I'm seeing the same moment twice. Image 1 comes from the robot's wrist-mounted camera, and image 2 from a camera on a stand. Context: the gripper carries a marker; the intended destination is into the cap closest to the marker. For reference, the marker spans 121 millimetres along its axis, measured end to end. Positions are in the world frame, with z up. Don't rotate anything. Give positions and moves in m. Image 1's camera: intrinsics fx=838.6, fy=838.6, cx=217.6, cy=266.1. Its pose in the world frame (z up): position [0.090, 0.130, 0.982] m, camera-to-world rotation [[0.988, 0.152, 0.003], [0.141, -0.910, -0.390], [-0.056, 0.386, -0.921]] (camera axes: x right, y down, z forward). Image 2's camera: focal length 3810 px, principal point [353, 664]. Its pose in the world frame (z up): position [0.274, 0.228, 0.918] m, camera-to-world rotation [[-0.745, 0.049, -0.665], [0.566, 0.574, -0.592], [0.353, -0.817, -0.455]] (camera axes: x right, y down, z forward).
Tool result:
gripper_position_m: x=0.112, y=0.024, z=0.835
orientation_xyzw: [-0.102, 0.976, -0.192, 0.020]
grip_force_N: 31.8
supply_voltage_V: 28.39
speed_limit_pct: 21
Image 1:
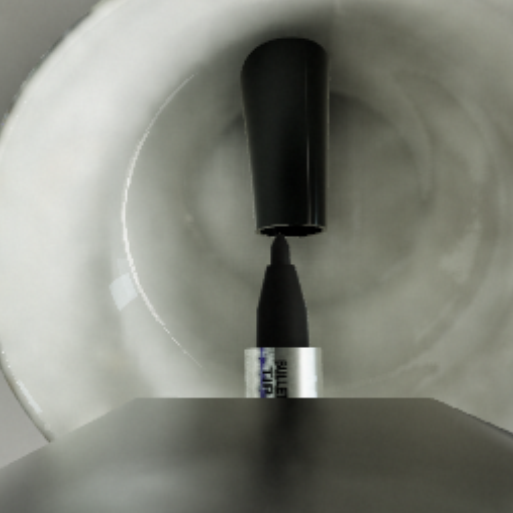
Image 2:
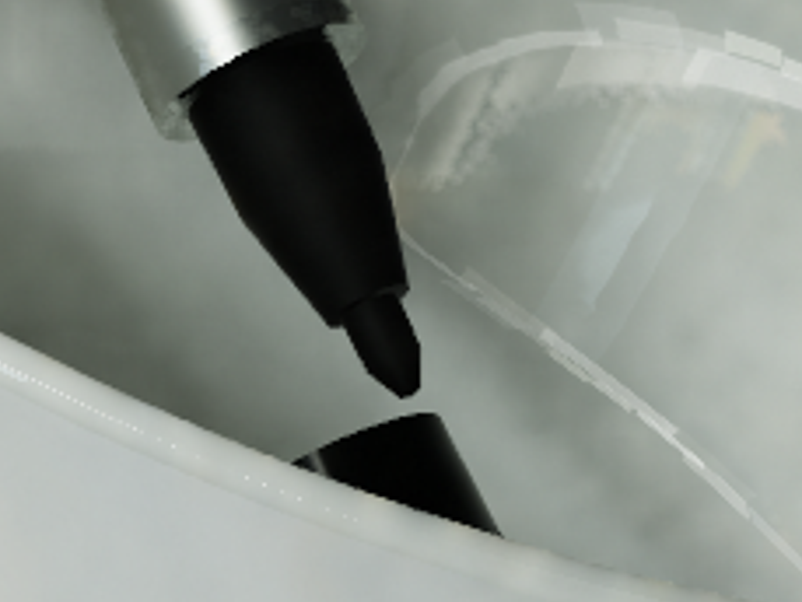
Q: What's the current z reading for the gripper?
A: 0.835 m
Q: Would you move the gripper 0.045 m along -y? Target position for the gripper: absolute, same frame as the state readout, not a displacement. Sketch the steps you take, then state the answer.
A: Now at x=0.112, y=0.024, z=0.835
Move by x=0.000, y=-0.045, z=0.000
x: 0.112 + 0.000 = 0.112
y: 0.024 - 0.045 = -0.021
z: 0.835 + 0.000 = 0.835
=> x=0.112, y=-0.021, z=0.835
